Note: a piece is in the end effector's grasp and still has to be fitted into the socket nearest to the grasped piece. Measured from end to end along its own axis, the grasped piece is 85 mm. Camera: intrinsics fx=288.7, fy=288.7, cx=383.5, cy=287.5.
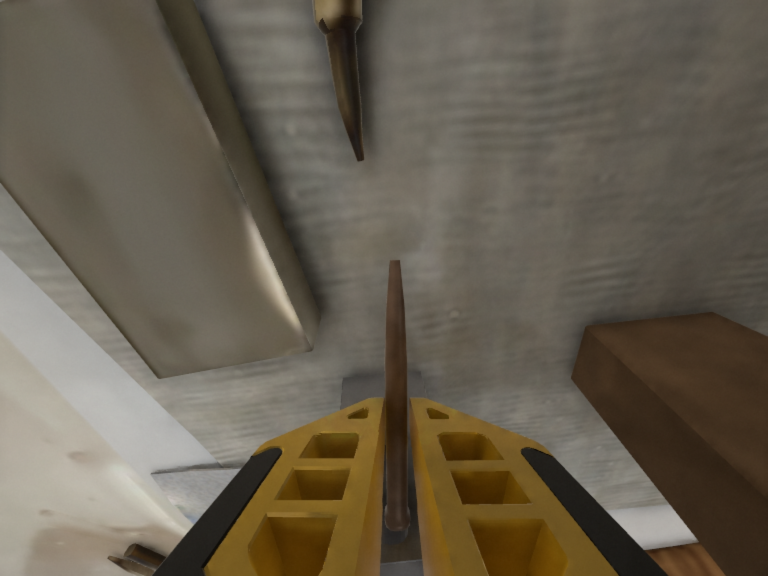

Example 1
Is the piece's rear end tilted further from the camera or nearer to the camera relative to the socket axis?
further
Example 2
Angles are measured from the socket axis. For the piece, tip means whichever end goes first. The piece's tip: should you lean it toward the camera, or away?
away
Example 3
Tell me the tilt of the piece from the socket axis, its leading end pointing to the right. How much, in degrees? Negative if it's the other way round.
-2
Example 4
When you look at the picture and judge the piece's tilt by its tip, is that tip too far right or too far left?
The tip is too far left.
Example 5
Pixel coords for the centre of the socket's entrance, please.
(392, 525)
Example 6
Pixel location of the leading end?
(397, 521)
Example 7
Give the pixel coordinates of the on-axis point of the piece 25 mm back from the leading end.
(396, 453)
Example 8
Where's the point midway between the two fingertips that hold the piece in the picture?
(395, 410)
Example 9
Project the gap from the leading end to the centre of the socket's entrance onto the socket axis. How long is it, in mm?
1.9 mm
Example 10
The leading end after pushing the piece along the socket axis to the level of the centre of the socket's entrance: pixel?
(397, 523)
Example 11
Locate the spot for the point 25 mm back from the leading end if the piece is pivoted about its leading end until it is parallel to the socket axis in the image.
(395, 479)
